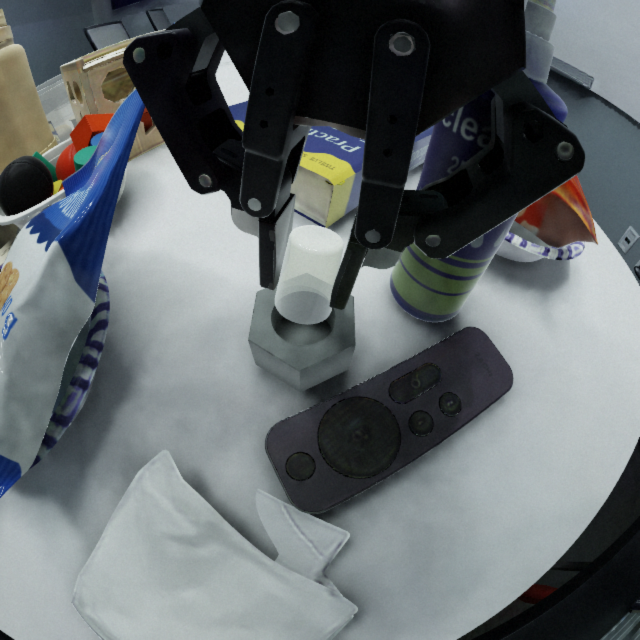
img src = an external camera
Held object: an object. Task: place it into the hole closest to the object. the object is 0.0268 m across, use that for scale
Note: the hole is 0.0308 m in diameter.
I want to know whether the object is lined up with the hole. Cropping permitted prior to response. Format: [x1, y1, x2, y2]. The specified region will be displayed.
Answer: [220, 210, 380, 370]
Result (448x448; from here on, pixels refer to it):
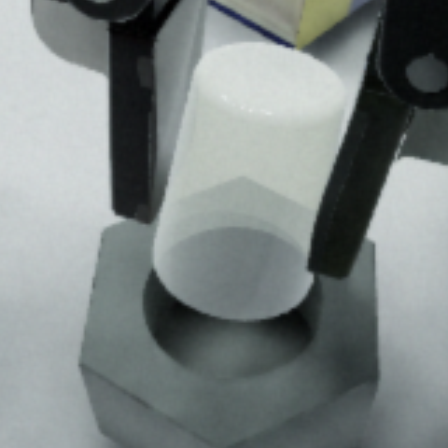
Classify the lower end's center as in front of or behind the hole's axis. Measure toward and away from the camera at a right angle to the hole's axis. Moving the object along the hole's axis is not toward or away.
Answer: behind
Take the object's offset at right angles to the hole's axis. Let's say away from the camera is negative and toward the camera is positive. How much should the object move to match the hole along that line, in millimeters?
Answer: +3.0 mm
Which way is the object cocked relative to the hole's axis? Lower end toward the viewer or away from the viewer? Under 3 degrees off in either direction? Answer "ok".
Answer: toward
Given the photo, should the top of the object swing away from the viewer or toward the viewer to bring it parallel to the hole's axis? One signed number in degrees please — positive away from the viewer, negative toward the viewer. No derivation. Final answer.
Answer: -12
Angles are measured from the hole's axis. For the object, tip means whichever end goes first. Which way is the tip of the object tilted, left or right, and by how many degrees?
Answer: Left, 9 degrees
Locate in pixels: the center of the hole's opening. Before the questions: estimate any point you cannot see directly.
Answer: (233, 298)
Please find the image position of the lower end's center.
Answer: (233, 262)
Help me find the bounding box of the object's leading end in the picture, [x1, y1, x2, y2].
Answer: [152, 211, 312, 320]
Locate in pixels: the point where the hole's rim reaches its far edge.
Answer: (233, 226)
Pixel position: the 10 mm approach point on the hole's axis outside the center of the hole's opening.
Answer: (233, 263)
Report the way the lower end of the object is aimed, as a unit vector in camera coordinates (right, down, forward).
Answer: [-0.19, 0.70, 0.69]
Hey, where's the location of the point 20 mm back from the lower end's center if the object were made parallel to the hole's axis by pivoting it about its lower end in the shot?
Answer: (233, 182)
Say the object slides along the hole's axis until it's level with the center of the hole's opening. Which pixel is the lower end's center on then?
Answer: (233, 283)
